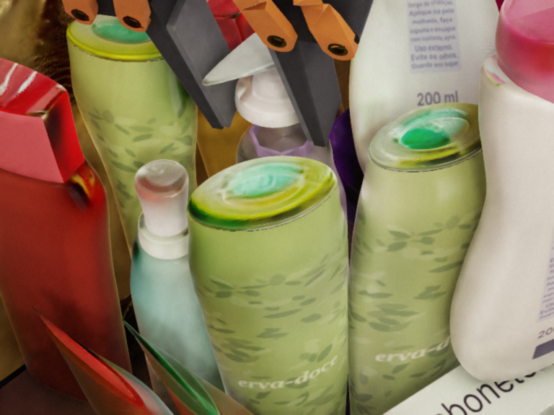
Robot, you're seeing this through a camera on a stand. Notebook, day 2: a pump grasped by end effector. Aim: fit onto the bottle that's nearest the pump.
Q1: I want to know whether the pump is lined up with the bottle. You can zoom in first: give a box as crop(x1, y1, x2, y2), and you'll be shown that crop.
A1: crop(230, 50, 370, 190)
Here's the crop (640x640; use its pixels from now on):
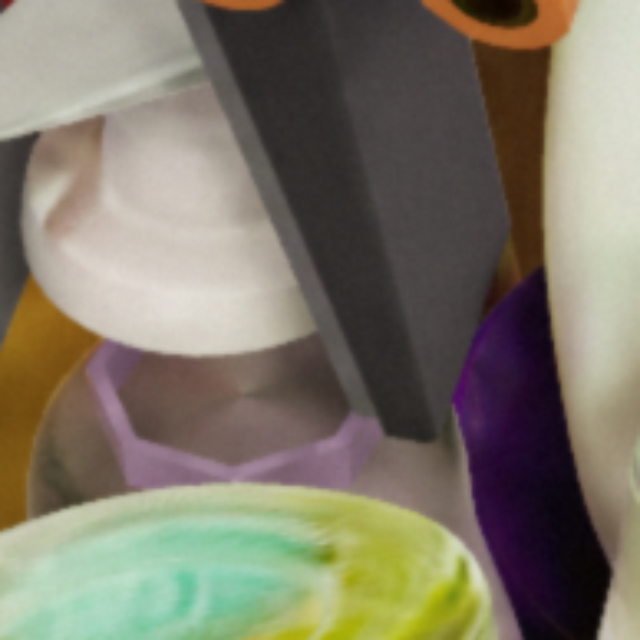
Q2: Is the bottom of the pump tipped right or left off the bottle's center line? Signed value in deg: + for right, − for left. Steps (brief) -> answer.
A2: Bottom at (213, 233)
10 mm back along its center line: (205, 140)
If it were straight, that would be at (203, 143)
The difference has a component of 2.6 px right
At about 12.55 px/mm, that's 2.6 / 12.55 = 0.2 mm
Its upper end leans asin(0.2 / 10) = 1° that way, so its bottom points left
Answer: -1
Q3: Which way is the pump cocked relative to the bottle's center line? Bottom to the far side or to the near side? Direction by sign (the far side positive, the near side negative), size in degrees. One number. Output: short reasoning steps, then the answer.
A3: If it were straight, the pump would be seen about 46° from end-on
It's seen about 48° from end-on
Its upper end leans 48 - 46 = 2° to the far side, so its bottom points to the near side
Answer: -2
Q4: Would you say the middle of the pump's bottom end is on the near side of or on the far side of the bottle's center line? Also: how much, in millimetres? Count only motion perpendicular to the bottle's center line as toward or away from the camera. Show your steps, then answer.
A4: Bottom at (213, 233), bottle at (242, 366)
Gap along the axis ≈ 17.0 mm
Pushed straight on, it lands at (230, 378)
Its miss has a component of 11.0 px to the near side
Scale that way ≈ 8.42 px/mm
Offset = 11.0 / 8.42 = 1.3 mm
Answer: 1.3 mm to the near side
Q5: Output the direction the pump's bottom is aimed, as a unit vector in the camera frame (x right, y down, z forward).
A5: [0.07, 0.67, 0.74]
